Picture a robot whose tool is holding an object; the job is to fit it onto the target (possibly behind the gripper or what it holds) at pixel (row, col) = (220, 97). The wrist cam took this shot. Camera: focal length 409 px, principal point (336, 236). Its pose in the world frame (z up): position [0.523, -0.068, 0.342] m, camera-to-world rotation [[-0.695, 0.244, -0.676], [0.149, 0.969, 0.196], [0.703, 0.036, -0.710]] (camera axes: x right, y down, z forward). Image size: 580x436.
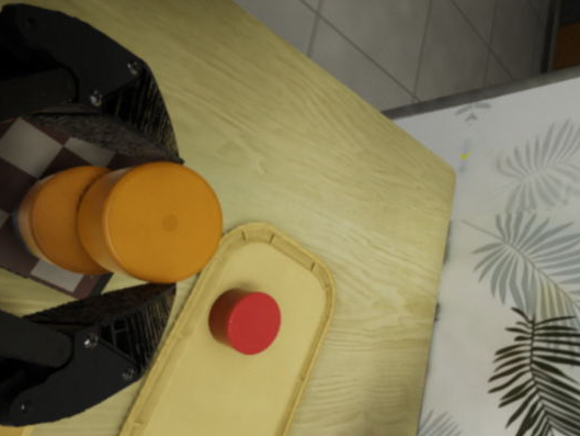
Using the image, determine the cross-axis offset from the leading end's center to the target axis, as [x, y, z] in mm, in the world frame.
[15.0, -4.2, 0.0]
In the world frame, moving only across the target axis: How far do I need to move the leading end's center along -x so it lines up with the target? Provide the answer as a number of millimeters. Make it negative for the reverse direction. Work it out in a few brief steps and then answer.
Move toward the bottom of the picture ≈ -0.2 mm, along [0.25, 0.97, 0.00]
Move to the far side ≈ -15.6 mm, along [-0.97, 0.25, 0.00]
x: -0.2 × 0.25 + -15.6 × -0.97 = 15.1 mm
=> -15.1
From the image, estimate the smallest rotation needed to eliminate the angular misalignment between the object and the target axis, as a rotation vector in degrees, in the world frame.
[0, 2, 0]
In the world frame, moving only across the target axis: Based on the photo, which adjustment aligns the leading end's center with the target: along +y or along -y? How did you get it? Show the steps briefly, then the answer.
Move toward the bottom of the picture ≈ -0.2 mm, along [0.25, 0.97, 0.00]
Move to the far side ≈ -15.6 mm, along [-0.97, 0.25, 0.00]
y: -0.2 × 0.97 + -15.6 × 0.25 = -4.1 mm
=> -y
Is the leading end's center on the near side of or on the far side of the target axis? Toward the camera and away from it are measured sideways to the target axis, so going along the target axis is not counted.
Far side
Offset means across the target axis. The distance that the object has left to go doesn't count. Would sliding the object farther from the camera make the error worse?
Yes
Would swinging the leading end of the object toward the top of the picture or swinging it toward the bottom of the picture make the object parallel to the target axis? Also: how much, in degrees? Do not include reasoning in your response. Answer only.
0 degrees
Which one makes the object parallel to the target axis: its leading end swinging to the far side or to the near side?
Far side
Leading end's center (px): (138, 222)
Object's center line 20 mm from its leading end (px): (154, 222)
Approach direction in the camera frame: [-0.70, -0.04, 0.71]
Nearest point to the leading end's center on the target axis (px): (103, 220)
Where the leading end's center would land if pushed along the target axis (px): (130, 222)
